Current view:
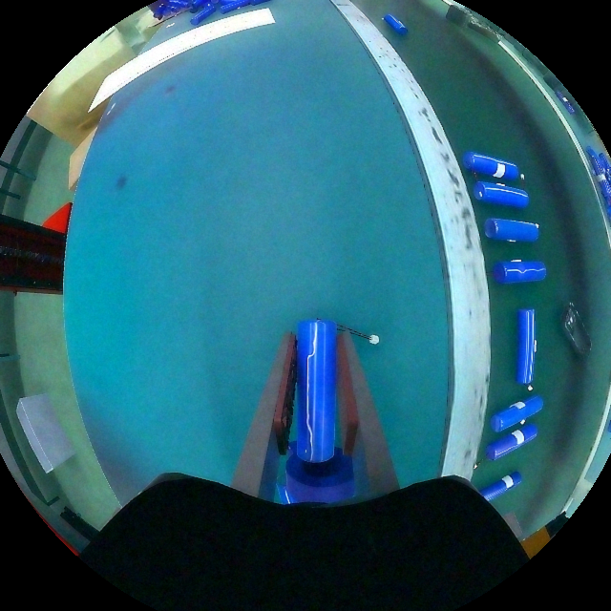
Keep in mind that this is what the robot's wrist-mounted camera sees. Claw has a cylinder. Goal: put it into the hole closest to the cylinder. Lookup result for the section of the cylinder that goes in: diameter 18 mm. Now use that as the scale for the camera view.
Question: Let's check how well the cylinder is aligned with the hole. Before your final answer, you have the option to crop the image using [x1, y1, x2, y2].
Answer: [190, 290, 420, 520]
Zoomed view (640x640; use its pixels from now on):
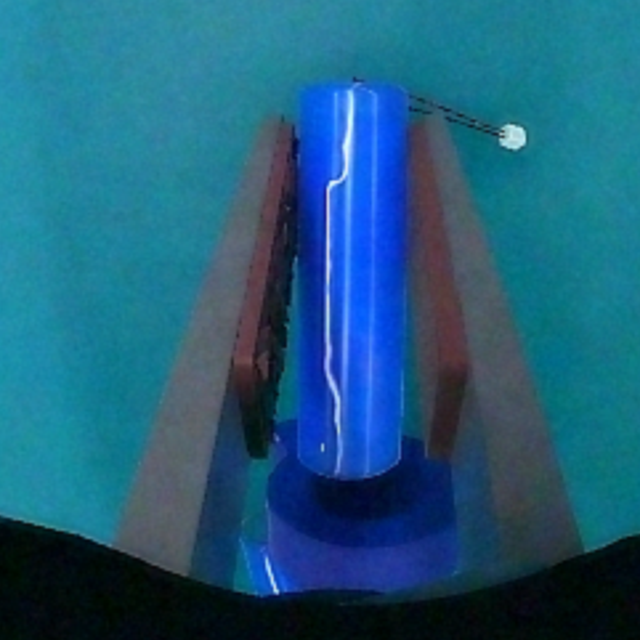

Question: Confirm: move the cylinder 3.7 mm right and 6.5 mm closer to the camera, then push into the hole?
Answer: No. That move goes the wrong way. Tilt the cylinder's rear end 8.4° closer to the camera, pivoting on its leading end. Shift the cylinder 3.7 mm right and 6.5 mm farther from the camera. Then slide it straight in.
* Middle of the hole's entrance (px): (368, 483)
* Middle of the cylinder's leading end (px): (349, 459)
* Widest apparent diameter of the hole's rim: 119 px
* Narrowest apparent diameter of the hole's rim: 68 px
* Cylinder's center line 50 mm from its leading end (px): (353, 187)
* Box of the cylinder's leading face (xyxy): [297, 438, 400, 482]
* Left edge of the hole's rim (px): (308, 483)
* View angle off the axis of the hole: 52.1°
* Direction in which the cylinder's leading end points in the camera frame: [-0.01, 0.99, -0.16]
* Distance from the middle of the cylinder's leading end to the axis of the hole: 7.5 mm
